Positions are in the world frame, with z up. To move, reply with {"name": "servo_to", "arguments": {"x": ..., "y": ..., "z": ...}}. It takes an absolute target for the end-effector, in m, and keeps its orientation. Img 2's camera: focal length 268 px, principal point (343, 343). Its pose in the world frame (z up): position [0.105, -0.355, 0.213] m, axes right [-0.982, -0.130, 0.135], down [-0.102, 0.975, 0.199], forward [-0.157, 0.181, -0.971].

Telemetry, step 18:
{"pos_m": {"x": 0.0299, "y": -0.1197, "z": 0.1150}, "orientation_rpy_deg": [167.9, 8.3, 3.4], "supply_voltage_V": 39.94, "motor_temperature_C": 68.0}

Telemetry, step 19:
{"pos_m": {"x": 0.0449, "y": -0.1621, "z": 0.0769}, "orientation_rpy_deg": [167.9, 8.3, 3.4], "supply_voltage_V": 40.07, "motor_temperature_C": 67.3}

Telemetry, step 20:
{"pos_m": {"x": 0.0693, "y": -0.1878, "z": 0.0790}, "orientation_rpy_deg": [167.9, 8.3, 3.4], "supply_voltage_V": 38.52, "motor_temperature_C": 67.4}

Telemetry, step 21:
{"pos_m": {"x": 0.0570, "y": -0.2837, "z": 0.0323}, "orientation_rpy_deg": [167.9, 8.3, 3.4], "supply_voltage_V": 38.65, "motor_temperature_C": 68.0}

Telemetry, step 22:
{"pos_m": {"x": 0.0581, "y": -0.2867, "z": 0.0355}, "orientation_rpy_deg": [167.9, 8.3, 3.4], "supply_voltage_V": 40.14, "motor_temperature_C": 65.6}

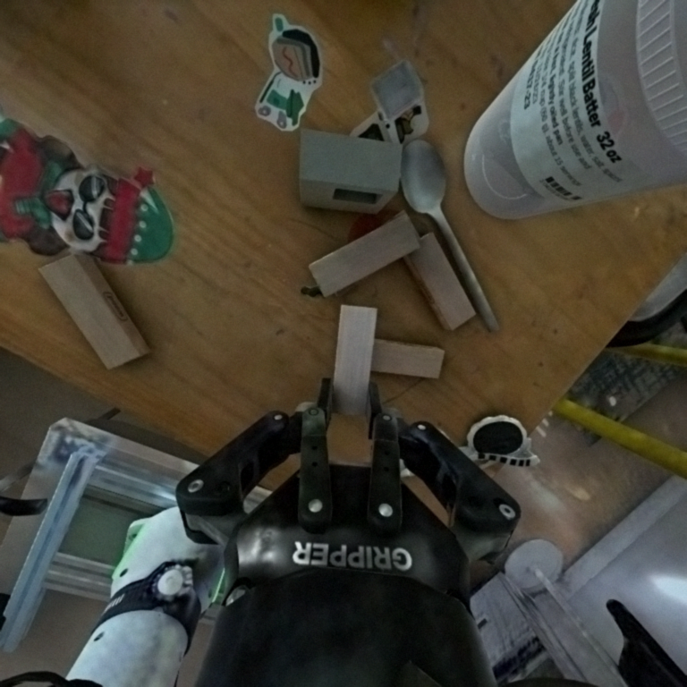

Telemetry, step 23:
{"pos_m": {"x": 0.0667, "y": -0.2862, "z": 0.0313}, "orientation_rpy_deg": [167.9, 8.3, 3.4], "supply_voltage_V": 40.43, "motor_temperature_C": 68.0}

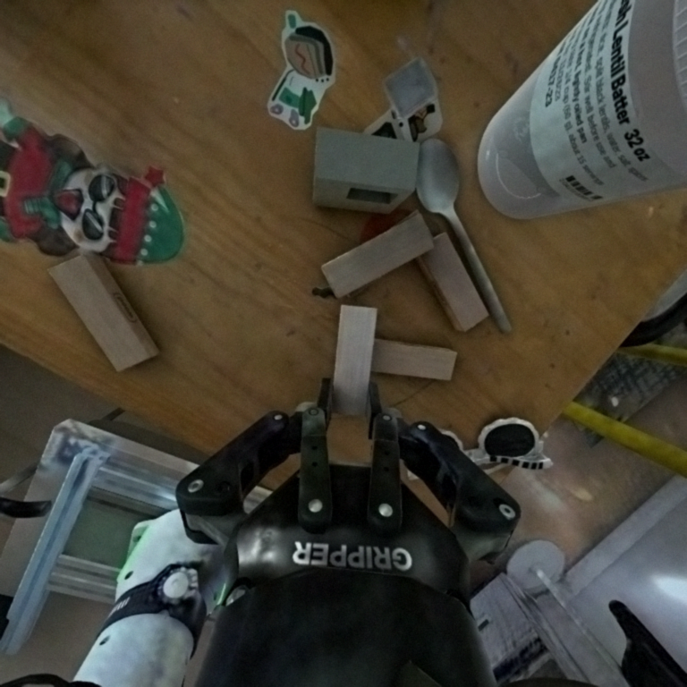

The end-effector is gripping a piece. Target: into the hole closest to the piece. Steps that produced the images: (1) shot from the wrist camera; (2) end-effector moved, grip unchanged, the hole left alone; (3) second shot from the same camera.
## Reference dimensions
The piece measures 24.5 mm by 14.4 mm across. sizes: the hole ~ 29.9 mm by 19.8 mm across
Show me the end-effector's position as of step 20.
{"x": 0.0693, "y": -0.1878, "z": 0.0790}
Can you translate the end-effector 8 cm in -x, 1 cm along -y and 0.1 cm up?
{"name": "servo_to", "arguments": {"x": -0.0133, "y": -0.2962, "z": 0.0323}}
